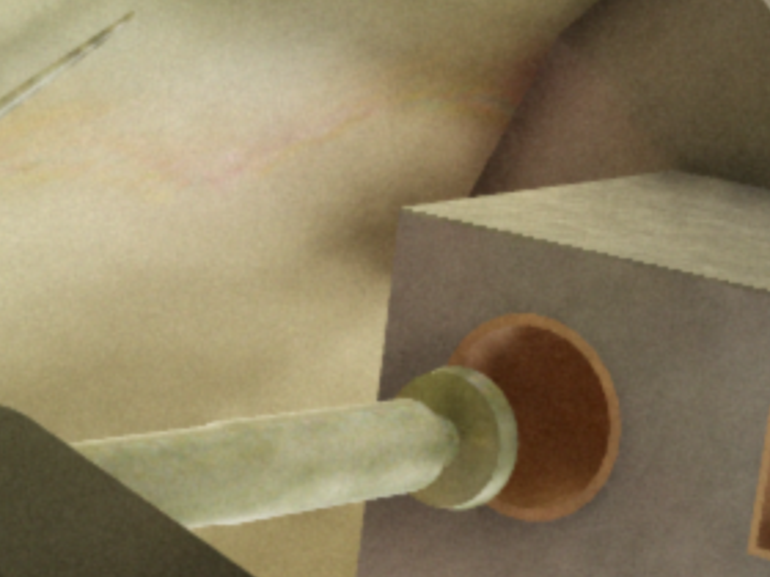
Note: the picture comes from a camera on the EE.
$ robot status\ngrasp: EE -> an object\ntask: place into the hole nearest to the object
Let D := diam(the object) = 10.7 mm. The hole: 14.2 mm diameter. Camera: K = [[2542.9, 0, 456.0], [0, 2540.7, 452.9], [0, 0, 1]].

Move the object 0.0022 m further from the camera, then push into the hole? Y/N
No. That move goes the wrong way. Swing the object's back end 4° toward the bottom of the picture, pivoting on its leading end. Shift the object 0.0022 m nearer to the camera. Then guide it straight in.
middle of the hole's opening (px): (527, 417)
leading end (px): (469, 435)
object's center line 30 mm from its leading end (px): (227, 472)
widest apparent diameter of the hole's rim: 187 px
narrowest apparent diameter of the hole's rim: 159 px
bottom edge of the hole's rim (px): (553, 507)
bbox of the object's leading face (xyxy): [412, 368, 527, 502]
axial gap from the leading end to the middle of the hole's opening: 0.0053 m
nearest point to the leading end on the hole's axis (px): (492, 427)
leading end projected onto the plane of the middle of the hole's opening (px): (504, 425)
